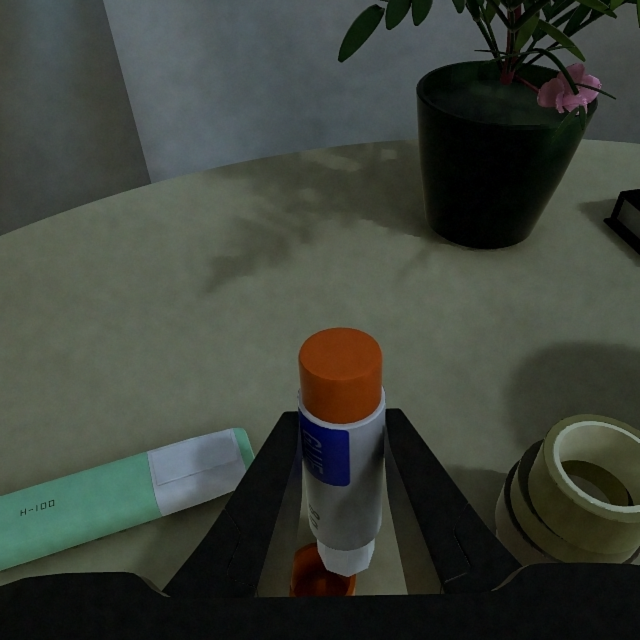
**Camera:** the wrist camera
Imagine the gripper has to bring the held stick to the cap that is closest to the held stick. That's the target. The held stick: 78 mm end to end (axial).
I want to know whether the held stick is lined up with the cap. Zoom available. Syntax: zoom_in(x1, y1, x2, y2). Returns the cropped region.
zoom_in(160, 350, 450, 640)
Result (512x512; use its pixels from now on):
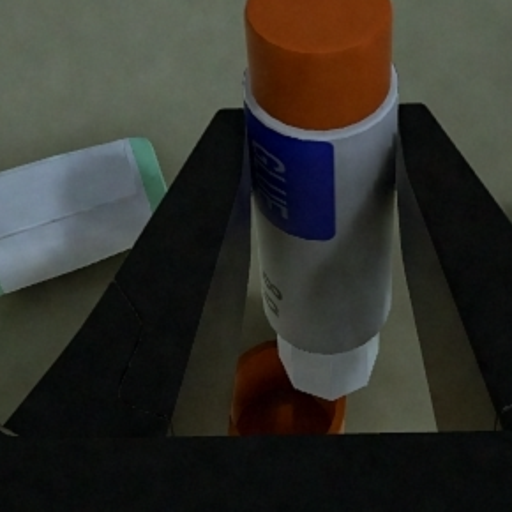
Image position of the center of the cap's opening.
(282, 399)
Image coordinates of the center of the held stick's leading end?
(328, 352)
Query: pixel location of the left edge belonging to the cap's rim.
(228, 398)
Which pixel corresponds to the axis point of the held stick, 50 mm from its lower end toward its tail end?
(322, 155)
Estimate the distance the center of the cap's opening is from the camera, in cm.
18.6 cm
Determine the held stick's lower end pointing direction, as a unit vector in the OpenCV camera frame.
[0.04, 0.80, 0.60]
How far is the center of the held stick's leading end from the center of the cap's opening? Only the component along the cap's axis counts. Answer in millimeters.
5.8 mm
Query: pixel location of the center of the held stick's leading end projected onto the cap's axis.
(282, 384)
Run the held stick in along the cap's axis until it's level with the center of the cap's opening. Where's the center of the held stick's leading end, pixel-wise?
(328, 367)
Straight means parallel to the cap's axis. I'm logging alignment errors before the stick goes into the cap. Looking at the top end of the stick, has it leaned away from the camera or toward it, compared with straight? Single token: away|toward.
away
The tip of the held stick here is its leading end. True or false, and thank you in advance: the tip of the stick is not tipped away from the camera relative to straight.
True
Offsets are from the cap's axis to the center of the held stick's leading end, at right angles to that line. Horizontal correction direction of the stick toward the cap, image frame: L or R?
L
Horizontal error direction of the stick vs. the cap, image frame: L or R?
R
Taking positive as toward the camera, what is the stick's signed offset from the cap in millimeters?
-5.5 mm
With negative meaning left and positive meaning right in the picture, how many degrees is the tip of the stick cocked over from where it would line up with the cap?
2°
